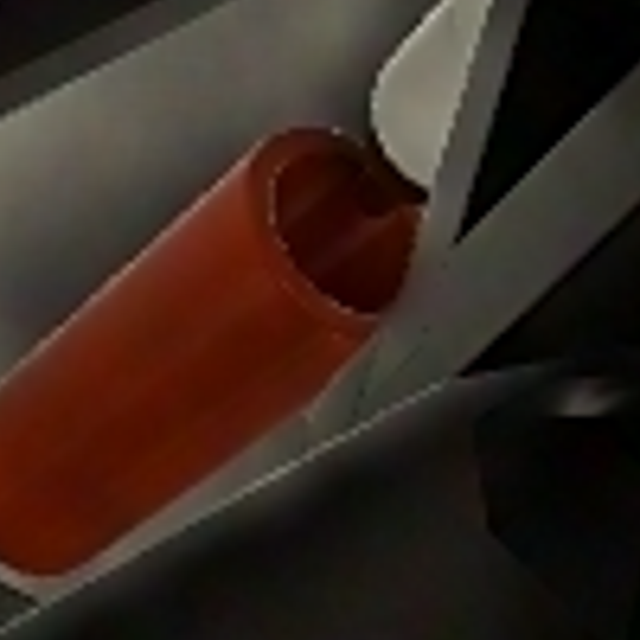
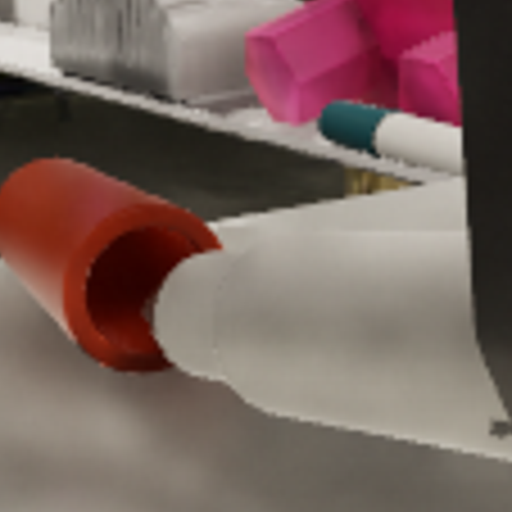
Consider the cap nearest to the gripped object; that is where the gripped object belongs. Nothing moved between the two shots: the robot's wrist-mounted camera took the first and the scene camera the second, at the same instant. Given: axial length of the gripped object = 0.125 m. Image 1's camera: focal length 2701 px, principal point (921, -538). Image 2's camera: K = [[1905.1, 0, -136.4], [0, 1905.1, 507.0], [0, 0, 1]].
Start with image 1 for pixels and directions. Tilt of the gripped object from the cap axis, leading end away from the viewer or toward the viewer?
Away
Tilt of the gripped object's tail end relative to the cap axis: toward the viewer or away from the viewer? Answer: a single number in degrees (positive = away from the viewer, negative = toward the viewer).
-12
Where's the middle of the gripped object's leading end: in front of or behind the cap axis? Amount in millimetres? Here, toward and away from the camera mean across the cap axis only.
1 mm behind
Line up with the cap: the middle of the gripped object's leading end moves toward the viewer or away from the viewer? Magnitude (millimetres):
1 mm toward
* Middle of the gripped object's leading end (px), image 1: (358, 213)
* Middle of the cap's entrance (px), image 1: (347, 229)
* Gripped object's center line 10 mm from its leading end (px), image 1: (428, 140)
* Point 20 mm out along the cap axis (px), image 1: (543, 71)
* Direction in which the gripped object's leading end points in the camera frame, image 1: [-0.58, 0.63, 0.52]
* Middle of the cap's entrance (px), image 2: (148, 291)
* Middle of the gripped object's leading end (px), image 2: (147, 307)
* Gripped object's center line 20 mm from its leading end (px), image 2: (253, 319)
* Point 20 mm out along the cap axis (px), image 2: (221, 343)
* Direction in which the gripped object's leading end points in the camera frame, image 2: [-0.31, -0.15, 0.94]
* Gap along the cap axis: 0 mm
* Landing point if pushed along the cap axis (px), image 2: (146, 307)
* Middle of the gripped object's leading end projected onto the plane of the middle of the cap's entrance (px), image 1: (355, 215)
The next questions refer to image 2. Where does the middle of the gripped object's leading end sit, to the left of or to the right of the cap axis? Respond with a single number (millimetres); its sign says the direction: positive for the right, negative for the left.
0
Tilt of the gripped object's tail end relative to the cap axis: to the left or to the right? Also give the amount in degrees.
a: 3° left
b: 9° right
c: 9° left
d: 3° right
b
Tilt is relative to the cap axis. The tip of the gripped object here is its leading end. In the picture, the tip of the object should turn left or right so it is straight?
right
